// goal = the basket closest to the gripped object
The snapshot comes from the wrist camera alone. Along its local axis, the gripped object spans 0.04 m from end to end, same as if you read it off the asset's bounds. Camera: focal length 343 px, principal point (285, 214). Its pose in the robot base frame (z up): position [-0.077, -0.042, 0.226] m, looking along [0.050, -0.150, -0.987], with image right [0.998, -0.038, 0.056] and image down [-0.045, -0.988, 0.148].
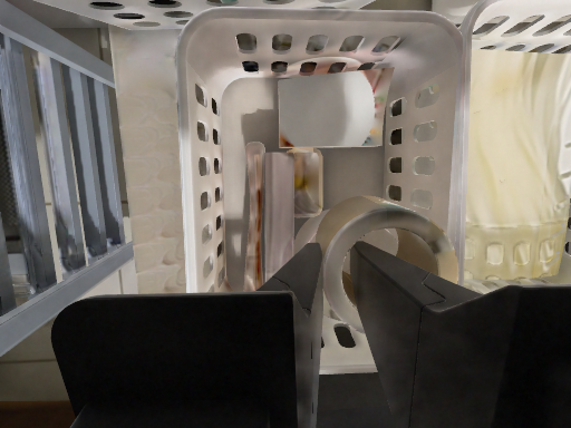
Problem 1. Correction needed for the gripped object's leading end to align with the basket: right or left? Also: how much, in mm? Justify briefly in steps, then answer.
Leading end at (363, 244), basket at (324, 206)
Gap along the axis ≈ 13.1 mm
Pushed straight in, it lands at (355, 237)
Its miss has a component of 32.3 px right
Scale that way ≈ 2.24 px/mm
Offset = 32.3 / 2.24 = 14.4 mm
Answer: left, 14.4 mm
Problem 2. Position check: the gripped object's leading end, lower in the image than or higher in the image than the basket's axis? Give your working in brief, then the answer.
Leading end at (363, 244), basket at (324, 206)
Gap along the axis ≈ 13.1 mm
Pushed straight in, it lands at (355, 237)
Its miss has a component of 31.1 px down in the image
Scale that way ≈ 2.23 px/mm
Offset = 31.1 / 2.23 = 13.9 mm
Answer: lower
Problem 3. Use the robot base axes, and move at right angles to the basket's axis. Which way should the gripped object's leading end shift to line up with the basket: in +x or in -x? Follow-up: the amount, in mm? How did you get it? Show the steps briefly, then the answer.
Move right ≈ -14.4 mm, along [1.00, -0.04, 0.00]
Move down in the image ≈ -14.0 mm, along [-0.04, -1.00, 0.00]
x: -14.4 × 1.0 + -14.0 × -0.04 = -13.8 mm
Answer: -x, 13.8 mm
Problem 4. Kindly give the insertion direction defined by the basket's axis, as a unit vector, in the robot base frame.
[0.00, 0.00, -1.00]
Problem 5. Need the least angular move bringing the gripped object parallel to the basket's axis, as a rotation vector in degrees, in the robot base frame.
[1, 5, 0]
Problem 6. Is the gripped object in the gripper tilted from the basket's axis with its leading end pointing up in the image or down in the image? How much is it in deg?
0°
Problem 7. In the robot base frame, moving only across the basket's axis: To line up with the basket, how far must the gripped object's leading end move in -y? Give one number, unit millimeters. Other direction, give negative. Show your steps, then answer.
Move right ≈ -14.4 mm, along [1.00, -0.04, 0.00]
Move down in the image ≈ -14.0 mm, along [-0.04, -1.00, 0.00]
y: -14.4 × -0.04 + -14.0 × -1.0 = 14.6 mm
Answer: -14.6
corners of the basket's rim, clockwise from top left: (182, 15), (464, 21), (440, 363), (198, 372)
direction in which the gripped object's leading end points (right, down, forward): [0.03, -0.14, 0.99]
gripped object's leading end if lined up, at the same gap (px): (329, 210)
